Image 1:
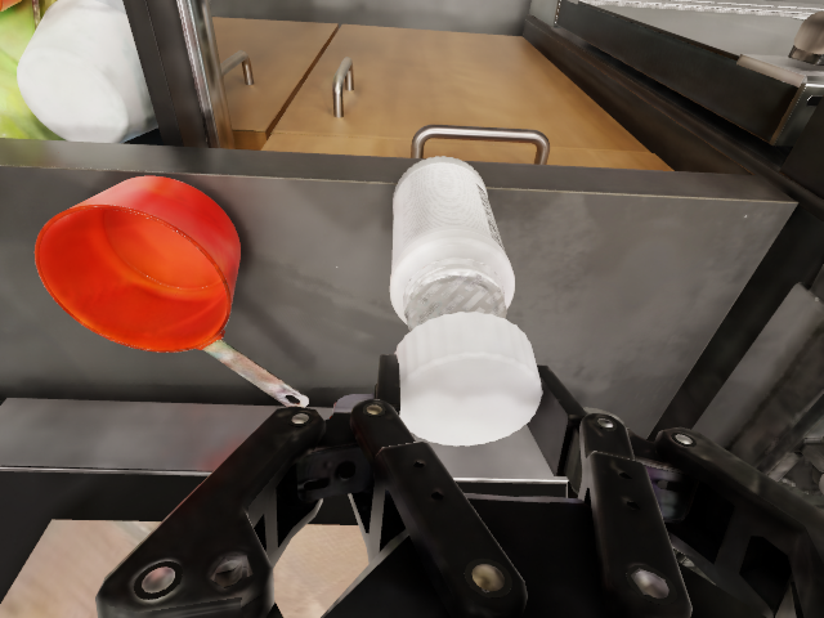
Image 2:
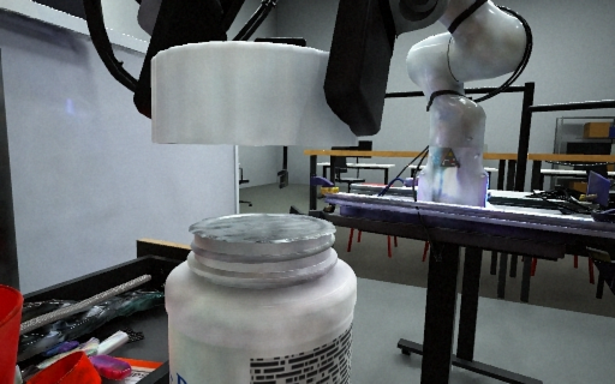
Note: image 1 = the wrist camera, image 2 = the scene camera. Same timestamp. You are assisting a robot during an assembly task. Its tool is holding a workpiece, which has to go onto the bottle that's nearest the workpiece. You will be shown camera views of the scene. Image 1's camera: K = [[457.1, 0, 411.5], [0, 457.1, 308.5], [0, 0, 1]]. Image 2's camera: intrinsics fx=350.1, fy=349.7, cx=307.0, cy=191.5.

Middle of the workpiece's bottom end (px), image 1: (462, 363)
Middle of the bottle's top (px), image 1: (455, 314)
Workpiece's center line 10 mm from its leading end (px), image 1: (465, 384)
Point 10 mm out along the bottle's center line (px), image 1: (457, 331)
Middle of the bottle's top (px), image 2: (264, 223)
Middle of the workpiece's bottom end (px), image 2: (259, 144)
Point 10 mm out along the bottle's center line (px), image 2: (264, 188)
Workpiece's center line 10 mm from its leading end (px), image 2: (259, 105)
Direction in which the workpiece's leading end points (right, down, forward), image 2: [-0.02, 0.99, 0.14]
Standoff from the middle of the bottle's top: 22.0 mm
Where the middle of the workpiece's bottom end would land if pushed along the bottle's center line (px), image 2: (258, 226)
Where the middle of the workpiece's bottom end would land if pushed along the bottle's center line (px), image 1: (456, 323)
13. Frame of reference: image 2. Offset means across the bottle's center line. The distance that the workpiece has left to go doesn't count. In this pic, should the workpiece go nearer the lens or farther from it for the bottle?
Farther
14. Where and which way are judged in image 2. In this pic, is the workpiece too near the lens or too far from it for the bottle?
Too near
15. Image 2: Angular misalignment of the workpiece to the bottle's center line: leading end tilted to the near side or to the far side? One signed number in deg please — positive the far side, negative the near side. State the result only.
1.5
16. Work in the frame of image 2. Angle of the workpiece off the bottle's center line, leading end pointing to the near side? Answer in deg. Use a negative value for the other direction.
-1.5
